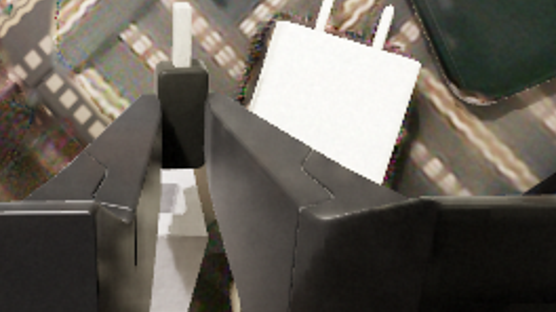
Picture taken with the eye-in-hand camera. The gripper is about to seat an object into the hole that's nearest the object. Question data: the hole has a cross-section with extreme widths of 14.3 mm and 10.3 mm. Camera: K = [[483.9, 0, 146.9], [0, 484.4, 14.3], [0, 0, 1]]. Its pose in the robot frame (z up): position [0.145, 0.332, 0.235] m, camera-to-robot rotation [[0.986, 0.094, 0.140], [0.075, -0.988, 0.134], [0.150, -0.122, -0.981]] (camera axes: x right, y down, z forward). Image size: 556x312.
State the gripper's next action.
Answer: Tilt the object's tail end 10.1 degrees to the right and 7.5 degrees toward the viewer, pivoting on its leading end. Move the object 3.4 mm to the left and 8.6 mm away from the viewer. Then guide it straight in.
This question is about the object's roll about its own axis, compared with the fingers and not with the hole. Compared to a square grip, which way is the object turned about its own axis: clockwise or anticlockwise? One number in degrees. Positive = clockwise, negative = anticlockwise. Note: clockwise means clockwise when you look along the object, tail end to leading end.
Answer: -4.3
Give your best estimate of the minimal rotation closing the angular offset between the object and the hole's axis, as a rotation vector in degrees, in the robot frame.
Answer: [10, 4, -6]
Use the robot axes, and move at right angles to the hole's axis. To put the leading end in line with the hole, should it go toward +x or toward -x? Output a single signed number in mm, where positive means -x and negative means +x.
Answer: 0.9
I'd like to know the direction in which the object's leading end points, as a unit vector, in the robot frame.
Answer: [0.13, -0.91, -0.39]
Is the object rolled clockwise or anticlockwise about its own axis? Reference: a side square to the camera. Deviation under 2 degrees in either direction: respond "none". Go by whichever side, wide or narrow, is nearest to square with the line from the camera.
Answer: anticlockwise
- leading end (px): (179,162)
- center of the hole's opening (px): (157,197)
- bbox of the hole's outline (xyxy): [129, 181, 187, 214]
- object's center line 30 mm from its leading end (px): (182,37)
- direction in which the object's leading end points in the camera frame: [0.00, 0.96, 0.28]
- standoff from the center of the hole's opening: 20.7 mm
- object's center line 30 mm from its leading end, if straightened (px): (205,48)
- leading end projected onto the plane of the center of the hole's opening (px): (165,226)
